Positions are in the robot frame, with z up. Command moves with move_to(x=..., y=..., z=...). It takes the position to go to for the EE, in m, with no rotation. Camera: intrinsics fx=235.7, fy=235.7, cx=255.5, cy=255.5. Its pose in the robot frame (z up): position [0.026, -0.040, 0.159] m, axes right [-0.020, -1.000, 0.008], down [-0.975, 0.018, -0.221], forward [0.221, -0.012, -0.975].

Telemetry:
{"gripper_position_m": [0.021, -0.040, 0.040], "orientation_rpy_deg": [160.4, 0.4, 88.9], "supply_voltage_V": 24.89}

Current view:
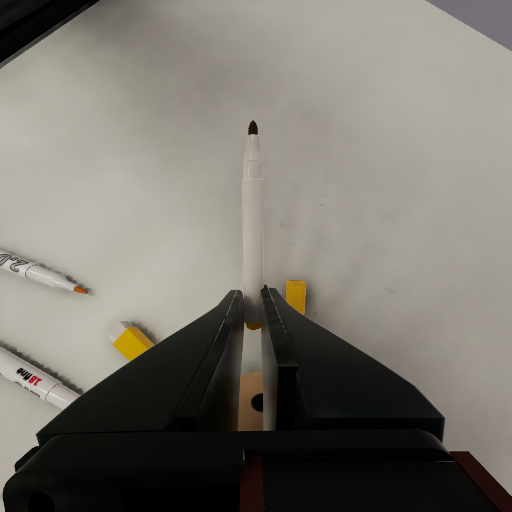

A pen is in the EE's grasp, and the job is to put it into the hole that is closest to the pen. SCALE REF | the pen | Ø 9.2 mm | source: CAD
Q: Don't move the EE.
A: move_to(x=0.021, y=-0.040, z=0.040)

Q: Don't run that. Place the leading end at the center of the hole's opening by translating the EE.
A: move_to(x=-0.014, y=-0.043, z=0.033)
